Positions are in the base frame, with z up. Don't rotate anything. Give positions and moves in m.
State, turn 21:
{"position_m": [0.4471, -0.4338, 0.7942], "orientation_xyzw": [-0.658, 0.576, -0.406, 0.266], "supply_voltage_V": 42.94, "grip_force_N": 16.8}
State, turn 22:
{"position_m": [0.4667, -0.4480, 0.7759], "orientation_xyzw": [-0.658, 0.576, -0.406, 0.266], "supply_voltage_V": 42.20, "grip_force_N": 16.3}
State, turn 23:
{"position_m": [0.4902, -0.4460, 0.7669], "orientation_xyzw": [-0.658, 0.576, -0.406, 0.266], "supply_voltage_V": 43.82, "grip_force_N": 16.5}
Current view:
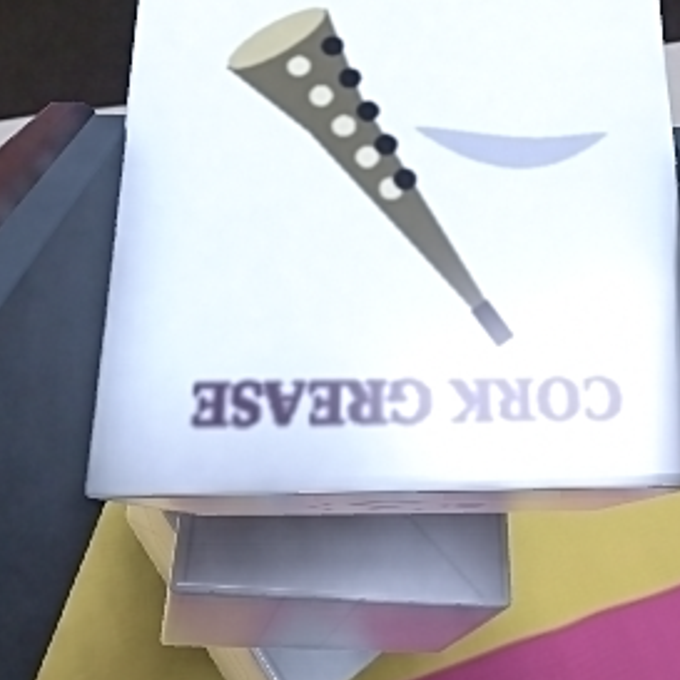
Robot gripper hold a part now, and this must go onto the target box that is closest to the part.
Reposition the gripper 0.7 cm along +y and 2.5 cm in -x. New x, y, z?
[0.4652, -0.4390, 0.7669]

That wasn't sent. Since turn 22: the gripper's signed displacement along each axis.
[0.0235, 0.0020, -0.0090]

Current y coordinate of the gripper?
-0.4460
